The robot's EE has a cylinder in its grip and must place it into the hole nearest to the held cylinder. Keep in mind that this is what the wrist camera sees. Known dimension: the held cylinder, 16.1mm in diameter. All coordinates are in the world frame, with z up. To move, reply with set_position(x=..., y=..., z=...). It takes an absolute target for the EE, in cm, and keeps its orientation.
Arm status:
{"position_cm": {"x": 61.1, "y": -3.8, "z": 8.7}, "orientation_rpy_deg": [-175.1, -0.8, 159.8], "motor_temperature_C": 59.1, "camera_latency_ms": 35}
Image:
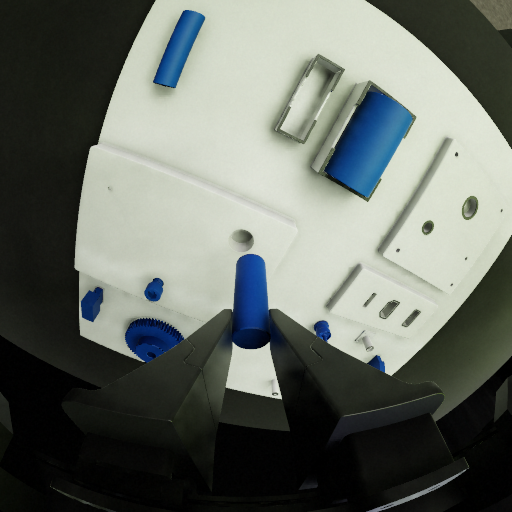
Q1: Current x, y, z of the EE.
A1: {"x": 61.1, "y": -3.8, "z": 8.7}

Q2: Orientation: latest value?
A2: [-175.1, -0.8, 159.8]

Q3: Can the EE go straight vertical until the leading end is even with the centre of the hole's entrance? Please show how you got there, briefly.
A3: Now at {"x": 61.1, "y": -3.8, "z": 8.7}
Move by {"x": 0.0, "y": 0.0, "z": -3.2}
x: 61.1 + 0.0 = 61.1
y: -3.8 + 0.0 = -3.8
z: 8.7 - 3.2 = 5.5
Answer: set_position(x=61.1, y=-3.8, z=5.5)
